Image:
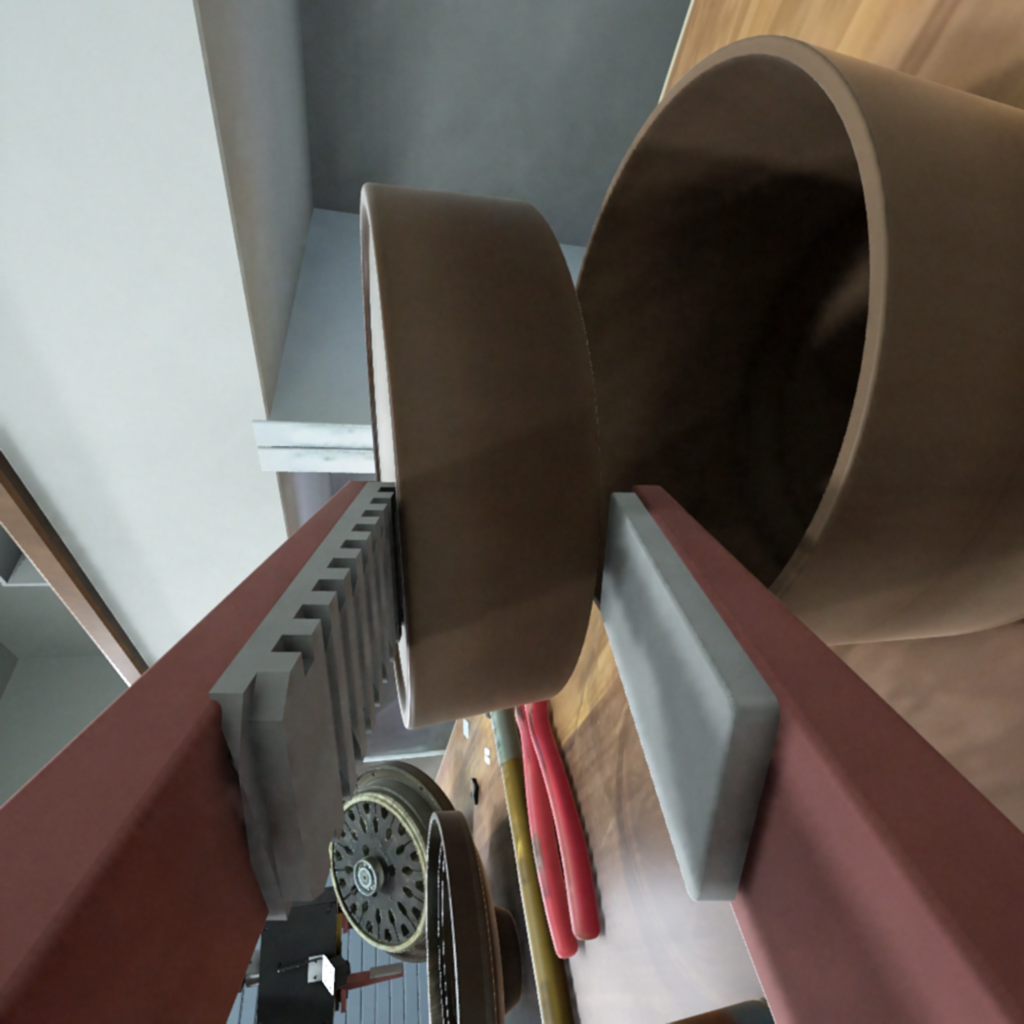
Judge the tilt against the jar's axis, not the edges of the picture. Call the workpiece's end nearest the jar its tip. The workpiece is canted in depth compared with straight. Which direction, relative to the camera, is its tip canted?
Away from the camera
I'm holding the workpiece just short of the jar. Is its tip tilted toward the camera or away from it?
Away from the camera.
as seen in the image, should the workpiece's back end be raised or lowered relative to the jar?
it should be raised.
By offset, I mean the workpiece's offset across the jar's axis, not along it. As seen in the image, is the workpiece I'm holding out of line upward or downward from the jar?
downward
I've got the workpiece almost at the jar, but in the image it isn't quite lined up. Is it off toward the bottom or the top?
bottom
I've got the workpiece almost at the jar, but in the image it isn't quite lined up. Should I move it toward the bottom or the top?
top
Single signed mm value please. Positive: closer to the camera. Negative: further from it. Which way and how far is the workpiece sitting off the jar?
-20
